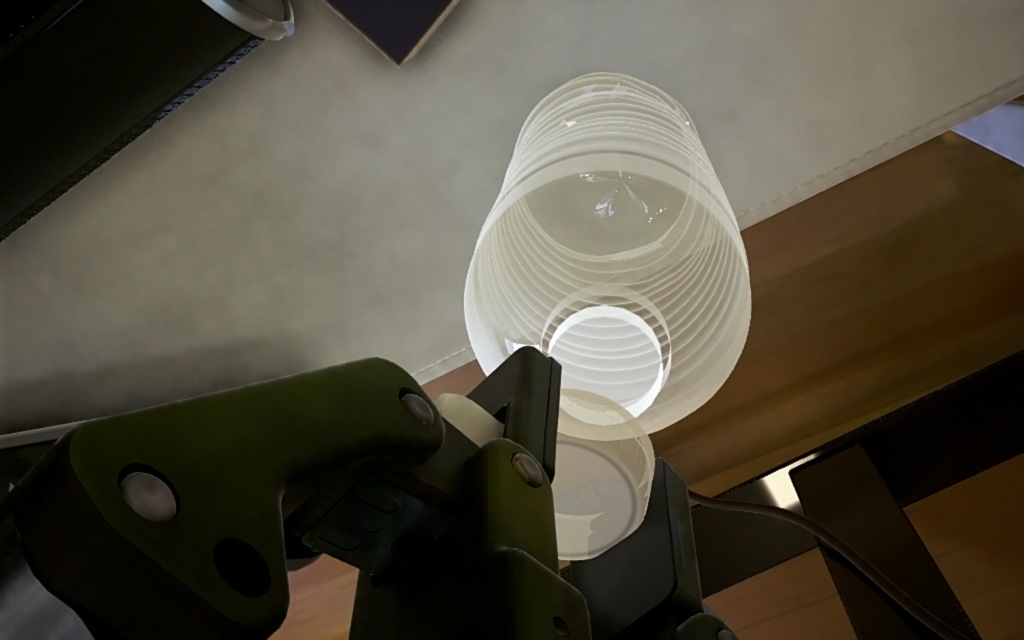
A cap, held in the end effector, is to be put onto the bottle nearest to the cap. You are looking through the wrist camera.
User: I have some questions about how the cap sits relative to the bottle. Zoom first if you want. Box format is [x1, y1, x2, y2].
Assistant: [390, 250, 740, 600]
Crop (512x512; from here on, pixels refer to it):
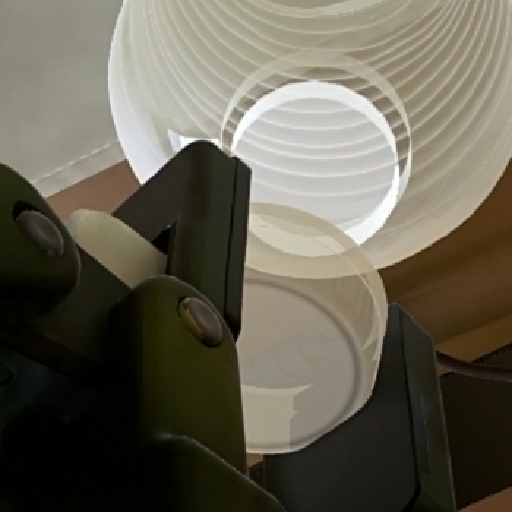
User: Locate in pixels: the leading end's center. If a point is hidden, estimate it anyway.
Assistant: (265,302)
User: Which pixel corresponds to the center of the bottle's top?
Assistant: (313,178)
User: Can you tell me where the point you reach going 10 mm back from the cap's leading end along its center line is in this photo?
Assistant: (253,357)
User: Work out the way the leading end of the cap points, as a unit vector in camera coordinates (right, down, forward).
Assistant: [0.17, -0.51, 0.85]
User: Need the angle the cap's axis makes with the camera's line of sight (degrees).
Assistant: 38°
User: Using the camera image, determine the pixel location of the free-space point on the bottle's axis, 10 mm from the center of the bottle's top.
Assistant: (312,208)
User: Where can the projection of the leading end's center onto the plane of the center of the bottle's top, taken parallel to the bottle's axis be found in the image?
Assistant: (272,218)
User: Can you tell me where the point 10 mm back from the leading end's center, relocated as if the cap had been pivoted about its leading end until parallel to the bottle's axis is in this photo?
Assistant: (262,342)
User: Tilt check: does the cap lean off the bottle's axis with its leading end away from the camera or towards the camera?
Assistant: towards
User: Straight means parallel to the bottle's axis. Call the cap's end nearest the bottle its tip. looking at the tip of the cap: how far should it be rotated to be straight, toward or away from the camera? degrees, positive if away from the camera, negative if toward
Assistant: +12°
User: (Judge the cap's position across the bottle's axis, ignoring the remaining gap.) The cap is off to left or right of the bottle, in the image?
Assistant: Left
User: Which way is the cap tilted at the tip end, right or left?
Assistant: Right
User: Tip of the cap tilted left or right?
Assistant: Right
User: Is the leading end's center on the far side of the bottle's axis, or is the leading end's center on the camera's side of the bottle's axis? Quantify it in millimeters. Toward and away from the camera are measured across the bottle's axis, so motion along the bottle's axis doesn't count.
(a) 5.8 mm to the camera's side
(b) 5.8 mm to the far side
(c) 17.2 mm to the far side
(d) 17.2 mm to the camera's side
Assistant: b
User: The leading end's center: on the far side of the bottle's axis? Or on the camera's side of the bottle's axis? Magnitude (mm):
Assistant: far side, 5.8 mm
